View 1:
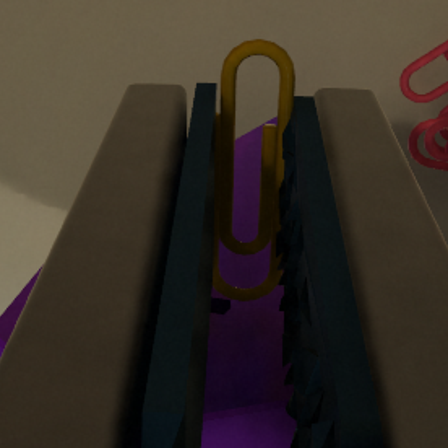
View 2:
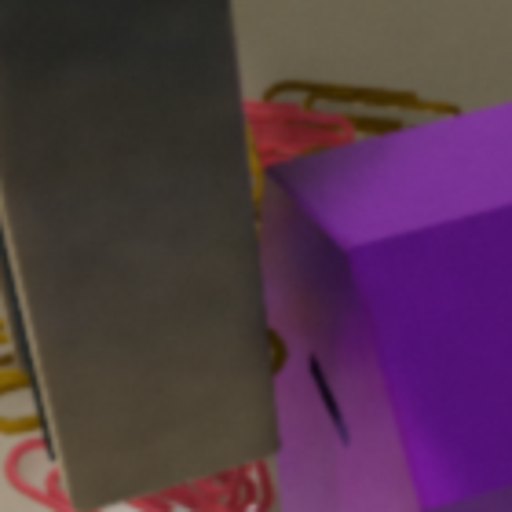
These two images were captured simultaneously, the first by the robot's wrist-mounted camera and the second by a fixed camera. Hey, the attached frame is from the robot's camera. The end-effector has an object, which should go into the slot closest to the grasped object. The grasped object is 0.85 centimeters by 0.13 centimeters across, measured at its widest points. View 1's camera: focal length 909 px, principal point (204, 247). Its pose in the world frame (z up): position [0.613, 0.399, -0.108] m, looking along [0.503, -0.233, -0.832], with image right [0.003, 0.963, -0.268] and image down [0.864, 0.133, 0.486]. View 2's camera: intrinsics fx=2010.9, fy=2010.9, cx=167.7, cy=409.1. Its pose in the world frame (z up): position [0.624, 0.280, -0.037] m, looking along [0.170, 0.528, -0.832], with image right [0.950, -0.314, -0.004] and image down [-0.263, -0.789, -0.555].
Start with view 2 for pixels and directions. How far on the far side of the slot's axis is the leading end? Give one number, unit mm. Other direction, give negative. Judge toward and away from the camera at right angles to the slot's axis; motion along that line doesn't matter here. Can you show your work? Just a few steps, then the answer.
View 2: leading end at (285, 342), slot at (329, 400)
View 1: leading end at (242, 300), slot at (187, 301)
Let g be the gap along the axis, d the offset away from view 2's camera, and s the offset downward in view 2
s ≈ -6.2 mm
In view 2 it looks 2.5 mm out along the axis: 0.97 g + 0.25 d = 2.5
In view 1 it looks 6.1 mm across the axis (right is positive): 0.76 d - 0.65 s = 6.1
Solving: g = 1.9 mm, d = 2.7 mm
Answer: 2.7
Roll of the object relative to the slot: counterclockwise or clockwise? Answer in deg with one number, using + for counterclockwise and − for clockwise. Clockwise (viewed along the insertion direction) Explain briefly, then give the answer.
Across its leading end, its midline runs from (273, 321) to (296, 365)
Matched to the slot, that would run from (274, 316) to (296, 369)
So it's rolled about 11° counterclockwise
Answer: 11
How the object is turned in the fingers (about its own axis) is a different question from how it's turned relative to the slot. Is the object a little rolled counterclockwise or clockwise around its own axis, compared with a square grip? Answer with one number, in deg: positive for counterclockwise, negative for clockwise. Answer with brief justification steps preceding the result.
Across its leading end, its midline runs from (273, 321) to (296, 365)
Square in the fingers, that would run from (273, 321) to (296, 364)
So it's rolled about 2° clockwise
Answer: -2
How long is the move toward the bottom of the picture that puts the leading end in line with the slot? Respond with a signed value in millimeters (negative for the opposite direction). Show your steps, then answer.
Leading end at (285, 342), slot at (329, 400)
Gap along the axis ≈ 1.9 mm
Pushed straight in, it lands at (304, 337)
Its miss has a component of 67.1 px toward the top of the picture
Scale that way ≈ 10.77 px/mm
Offset = 67.1 / 10.77 = 6.2 mm
Answer: 6.2
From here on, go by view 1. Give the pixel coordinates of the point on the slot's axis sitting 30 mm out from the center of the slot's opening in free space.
(183, 42)
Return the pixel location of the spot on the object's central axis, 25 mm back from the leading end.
(250, 84)
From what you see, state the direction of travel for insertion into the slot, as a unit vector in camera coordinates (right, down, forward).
[0.00, 0.86, 0.50]
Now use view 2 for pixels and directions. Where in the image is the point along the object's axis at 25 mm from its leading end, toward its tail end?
(26, 407)
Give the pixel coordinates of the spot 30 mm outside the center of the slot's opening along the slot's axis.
(15, 488)
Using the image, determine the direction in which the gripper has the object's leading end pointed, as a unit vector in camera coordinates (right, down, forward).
[0.95, -0.24, 0.18]
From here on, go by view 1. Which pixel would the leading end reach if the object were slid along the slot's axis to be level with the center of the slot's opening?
(242, 315)
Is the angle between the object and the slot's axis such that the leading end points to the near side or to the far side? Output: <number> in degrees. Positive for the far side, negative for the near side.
1
